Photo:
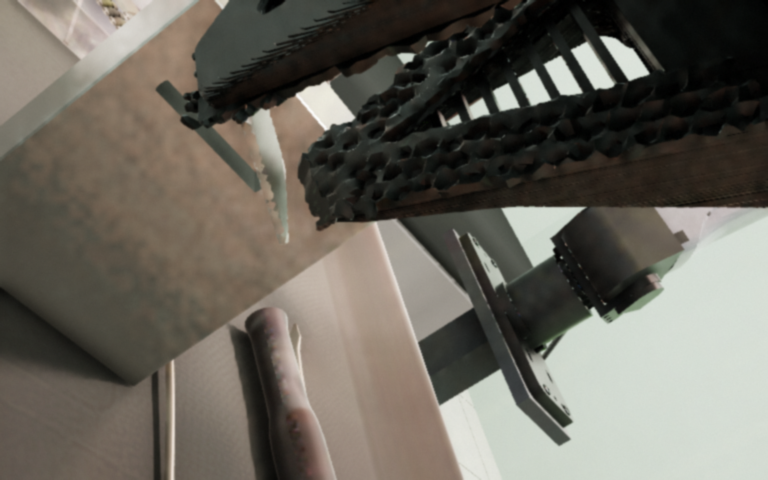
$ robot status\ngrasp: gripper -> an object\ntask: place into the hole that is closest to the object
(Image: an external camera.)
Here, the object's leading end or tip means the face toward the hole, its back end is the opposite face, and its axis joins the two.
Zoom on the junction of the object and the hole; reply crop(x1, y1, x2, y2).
crop(90, 0, 450, 360)
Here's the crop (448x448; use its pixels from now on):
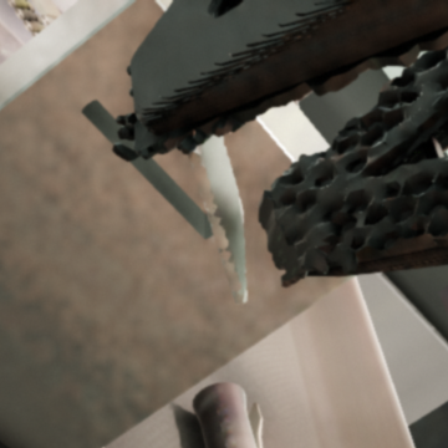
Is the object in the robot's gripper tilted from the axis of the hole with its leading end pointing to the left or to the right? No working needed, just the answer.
Left
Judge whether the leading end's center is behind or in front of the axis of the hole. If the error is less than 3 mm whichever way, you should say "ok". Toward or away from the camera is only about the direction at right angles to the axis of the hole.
In front
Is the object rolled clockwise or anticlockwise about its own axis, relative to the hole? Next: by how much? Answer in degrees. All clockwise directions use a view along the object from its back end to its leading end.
27° clockwise
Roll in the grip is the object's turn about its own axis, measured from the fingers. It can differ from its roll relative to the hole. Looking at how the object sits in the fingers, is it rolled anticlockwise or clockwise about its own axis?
Clockwise
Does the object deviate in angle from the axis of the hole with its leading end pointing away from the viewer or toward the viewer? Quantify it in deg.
16° toward
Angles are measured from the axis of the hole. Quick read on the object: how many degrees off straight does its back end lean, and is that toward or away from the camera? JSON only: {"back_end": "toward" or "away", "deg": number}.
{"back_end": "away", "deg": 16}
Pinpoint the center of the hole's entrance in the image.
(153, 172)
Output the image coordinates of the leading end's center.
(216, 130)
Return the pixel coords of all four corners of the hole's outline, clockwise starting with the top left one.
(79, 110), (95, 97), (220, 230), (206, 240)
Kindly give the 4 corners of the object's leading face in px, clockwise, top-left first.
(183, 39), (195, 37), (243, 207), (233, 209)
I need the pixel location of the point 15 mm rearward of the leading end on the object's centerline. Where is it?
(217, 205)
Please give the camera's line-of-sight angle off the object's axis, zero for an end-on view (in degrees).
39
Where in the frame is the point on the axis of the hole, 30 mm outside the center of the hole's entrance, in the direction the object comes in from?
(143, 259)
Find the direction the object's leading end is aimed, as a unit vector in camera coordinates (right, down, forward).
[-0.11, -0.74, 0.66]
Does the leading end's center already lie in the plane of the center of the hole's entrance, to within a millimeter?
No
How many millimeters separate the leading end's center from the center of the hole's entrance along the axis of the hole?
32.1 mm
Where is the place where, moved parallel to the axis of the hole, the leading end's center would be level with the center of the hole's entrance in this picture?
(215, 53)
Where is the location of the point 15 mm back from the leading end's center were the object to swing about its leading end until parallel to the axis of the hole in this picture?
(216, 178)
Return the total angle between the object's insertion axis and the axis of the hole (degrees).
16
